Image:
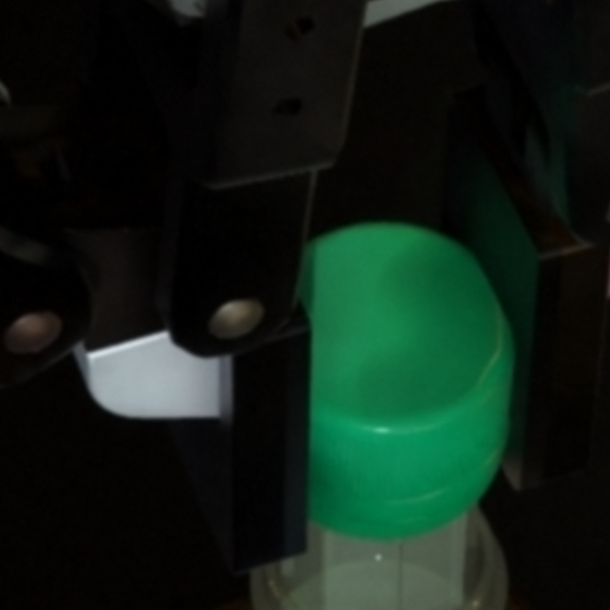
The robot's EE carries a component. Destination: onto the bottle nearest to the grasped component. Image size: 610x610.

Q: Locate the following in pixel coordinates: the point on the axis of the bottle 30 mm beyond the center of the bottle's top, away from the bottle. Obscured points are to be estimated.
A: x=383, y=267
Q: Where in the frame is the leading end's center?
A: x=379, y=434
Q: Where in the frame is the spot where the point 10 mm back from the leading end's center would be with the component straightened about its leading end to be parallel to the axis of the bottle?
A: x=380, y=370
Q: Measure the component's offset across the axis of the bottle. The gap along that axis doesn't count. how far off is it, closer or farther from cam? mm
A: farther, 1 mm
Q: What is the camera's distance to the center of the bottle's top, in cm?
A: 35.5 cm
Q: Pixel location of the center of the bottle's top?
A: x=380, y=465
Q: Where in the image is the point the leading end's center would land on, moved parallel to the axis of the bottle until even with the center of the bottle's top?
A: x=379, y=459
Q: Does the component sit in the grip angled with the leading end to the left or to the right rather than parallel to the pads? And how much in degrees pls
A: 1° right
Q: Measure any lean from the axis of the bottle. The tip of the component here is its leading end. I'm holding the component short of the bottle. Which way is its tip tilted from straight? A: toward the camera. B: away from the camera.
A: B
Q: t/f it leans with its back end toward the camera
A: true
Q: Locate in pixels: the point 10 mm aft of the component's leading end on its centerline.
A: x=382, y=378
